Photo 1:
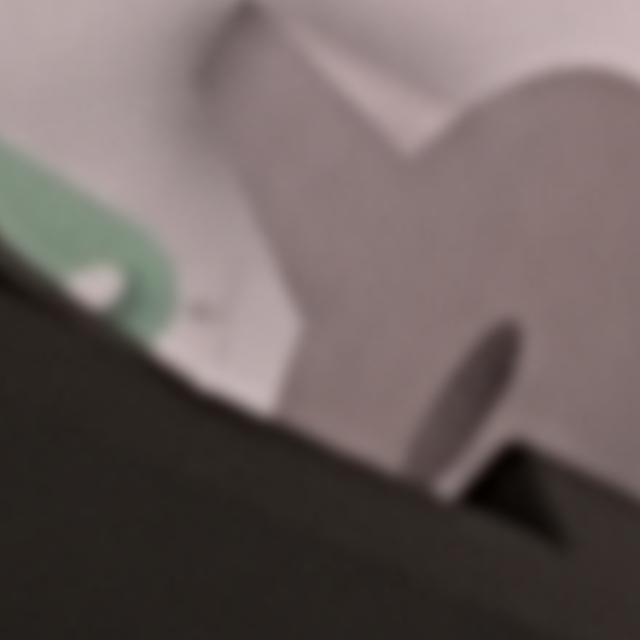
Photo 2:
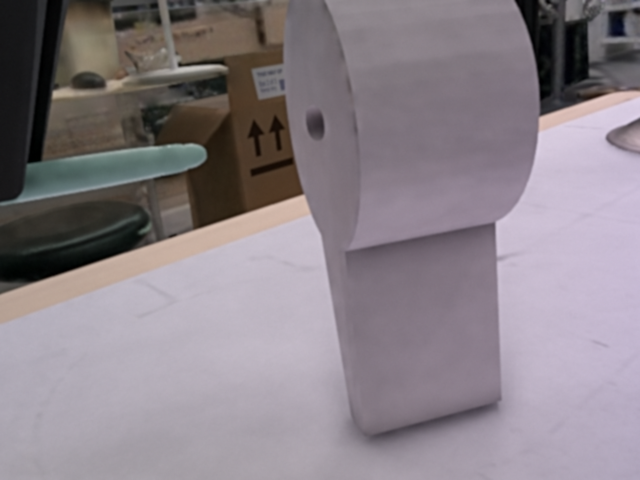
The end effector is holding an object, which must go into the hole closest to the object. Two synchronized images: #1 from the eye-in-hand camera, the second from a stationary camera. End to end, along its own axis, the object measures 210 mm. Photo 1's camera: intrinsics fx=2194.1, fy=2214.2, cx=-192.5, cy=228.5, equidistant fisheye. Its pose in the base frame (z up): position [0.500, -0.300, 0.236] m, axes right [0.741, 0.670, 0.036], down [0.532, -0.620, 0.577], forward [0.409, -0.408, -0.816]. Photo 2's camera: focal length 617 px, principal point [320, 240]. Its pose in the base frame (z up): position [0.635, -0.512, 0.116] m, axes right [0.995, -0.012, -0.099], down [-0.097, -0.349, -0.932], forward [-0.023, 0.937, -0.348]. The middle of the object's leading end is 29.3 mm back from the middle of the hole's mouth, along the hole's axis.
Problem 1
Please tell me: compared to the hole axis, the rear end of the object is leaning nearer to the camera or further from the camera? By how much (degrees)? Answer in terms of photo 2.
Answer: further, 1°
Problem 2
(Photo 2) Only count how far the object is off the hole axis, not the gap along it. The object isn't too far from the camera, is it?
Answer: No, it isn't.
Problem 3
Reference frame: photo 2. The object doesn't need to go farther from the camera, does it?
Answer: Yes, it does.
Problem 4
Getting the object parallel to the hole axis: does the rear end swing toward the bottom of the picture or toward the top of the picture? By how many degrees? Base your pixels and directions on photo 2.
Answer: up, 1°
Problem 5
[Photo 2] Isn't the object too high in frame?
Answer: No
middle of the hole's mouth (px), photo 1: [460, 409]
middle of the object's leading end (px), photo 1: [169, 322]
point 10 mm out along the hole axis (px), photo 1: [377, 374]
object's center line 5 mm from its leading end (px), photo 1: [122, 301]
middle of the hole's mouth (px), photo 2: [314, 123]
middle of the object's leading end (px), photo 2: [206, 153]
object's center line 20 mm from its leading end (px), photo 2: [122, 166]
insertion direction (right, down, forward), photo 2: [0.96, -0.18, 0.22]
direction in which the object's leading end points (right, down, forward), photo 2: [0.96, -0.19, 0.20]
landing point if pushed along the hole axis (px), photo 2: [320, 135]
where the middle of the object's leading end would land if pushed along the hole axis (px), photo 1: [423, 429]
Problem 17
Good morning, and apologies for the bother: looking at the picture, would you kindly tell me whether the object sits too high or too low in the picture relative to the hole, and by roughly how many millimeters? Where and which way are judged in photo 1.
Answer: Too low, by 3.0 mm
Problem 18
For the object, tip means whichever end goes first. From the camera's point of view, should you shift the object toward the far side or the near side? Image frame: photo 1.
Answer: The near side
